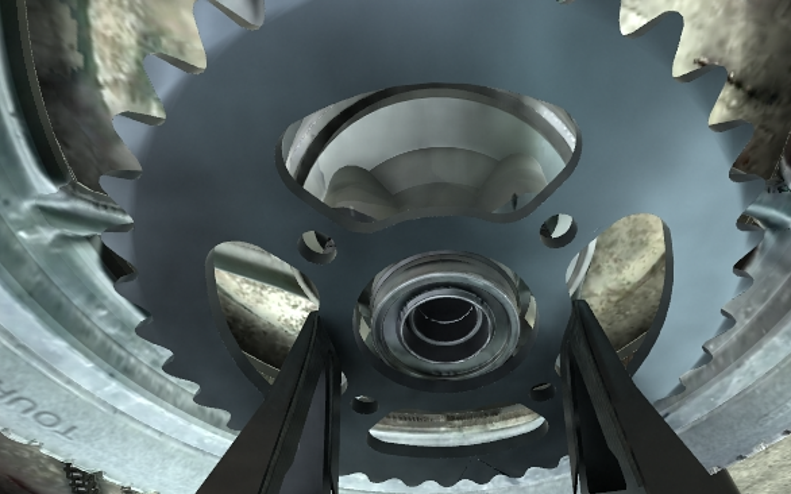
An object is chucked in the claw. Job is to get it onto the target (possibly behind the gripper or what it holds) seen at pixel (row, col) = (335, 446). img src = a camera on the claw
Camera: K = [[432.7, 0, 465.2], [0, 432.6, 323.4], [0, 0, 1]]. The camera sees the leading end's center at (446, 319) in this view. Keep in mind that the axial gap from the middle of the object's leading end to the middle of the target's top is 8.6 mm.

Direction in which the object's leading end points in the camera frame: [-0.05, -0.64, 0.77]
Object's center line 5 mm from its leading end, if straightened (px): (447, 329)
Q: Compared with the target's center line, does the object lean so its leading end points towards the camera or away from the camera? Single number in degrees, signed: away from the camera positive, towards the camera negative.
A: 1
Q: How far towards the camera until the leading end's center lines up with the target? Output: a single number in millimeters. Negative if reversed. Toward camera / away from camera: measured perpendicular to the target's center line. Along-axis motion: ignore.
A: -14.4
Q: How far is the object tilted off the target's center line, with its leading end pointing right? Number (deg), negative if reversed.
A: 1
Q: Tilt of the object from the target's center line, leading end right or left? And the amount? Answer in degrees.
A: 1 degree right
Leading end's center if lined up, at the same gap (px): (447, 351)
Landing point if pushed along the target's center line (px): (446, 304)
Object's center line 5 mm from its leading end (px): (447, 329)
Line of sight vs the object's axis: 39 degrees
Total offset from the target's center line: 14.4 mm
